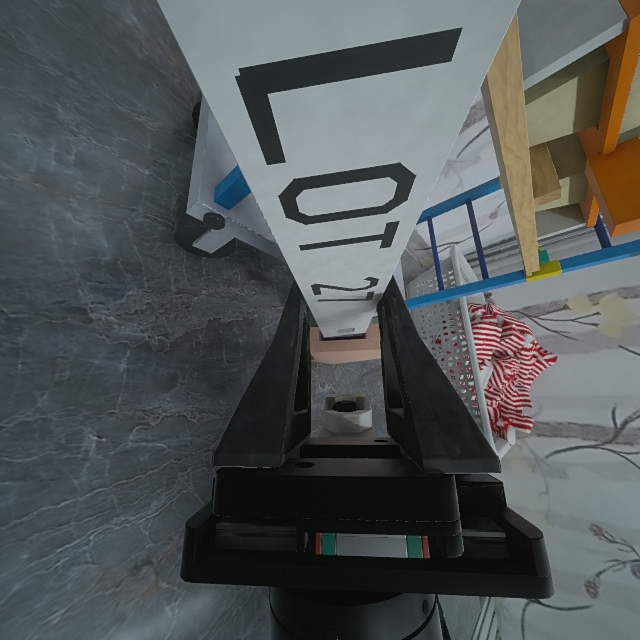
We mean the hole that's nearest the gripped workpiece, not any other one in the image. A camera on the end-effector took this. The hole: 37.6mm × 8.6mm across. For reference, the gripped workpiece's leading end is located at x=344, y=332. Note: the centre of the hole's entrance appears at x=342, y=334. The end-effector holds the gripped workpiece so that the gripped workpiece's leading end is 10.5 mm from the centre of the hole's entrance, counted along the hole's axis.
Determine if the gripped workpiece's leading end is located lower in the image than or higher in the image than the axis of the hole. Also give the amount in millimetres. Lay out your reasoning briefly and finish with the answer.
Leading end at x=344, y=332, hole at x=342, y=334
Gap along the axis ≈ 10.5 mm
Pushed straight in, it lands at x=344, y=335
Its miss has a component of 0.2 px down in the image
Scale that way ≈ 1.13 px/mm
Offset = 0.2 / 1.13 = 0.2 mm
Answer: lower, 0.2 mm
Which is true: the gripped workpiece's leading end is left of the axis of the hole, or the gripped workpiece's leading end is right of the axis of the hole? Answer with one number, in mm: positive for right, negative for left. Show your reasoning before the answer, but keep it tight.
Leading end at x=344, y=332, hole at x=342, y=334
Gap along the axis ≈ 10.5 mm
Pushed straight in, it lands at x=344, y=335
Its miss has a component of 1.9 px right
Scale that way ≈ 1.17 px/mm
Offset = 1.9 / 1.17 = 1.6 mm
Answer: +1.6
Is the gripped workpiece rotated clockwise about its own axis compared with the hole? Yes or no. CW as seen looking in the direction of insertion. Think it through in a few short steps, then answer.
Across its leading end, its midline runs from x=323, y=334 to x=364, y=329
Matched to the hole, that would run from x=323, y=333 to x=365, y=331
So it's rolled about 4° counterclockwise
Answer: no
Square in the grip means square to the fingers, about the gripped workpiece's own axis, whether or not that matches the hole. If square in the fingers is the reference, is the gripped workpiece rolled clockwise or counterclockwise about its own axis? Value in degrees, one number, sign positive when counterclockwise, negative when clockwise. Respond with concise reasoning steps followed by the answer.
Across its leading end, its midline runs from x=323, y=334 to x=364, y=329
Square in the fingers, that would run from x=323, y=332 to x=365, y=331
So it's rolled about 5° counterclockwise
Answer: +5
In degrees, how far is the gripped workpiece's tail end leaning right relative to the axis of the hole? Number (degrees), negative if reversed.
+1
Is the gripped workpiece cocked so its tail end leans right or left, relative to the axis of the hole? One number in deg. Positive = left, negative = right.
-1
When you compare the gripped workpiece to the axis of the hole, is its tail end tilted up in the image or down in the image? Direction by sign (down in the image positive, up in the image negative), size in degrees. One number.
+5
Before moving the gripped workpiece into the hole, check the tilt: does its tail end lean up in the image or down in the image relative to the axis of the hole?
down
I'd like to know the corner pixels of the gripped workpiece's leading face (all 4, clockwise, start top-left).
x=323, y=331, x=364, y=326, x=365, y=332, x=323, y=337
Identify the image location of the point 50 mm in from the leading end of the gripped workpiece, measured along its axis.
x=344, y=319
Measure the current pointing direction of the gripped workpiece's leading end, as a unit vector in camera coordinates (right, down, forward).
[0.09, 0.21, 0.97]
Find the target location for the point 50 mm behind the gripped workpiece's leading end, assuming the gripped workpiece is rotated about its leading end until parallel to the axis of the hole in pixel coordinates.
x=342, y=313
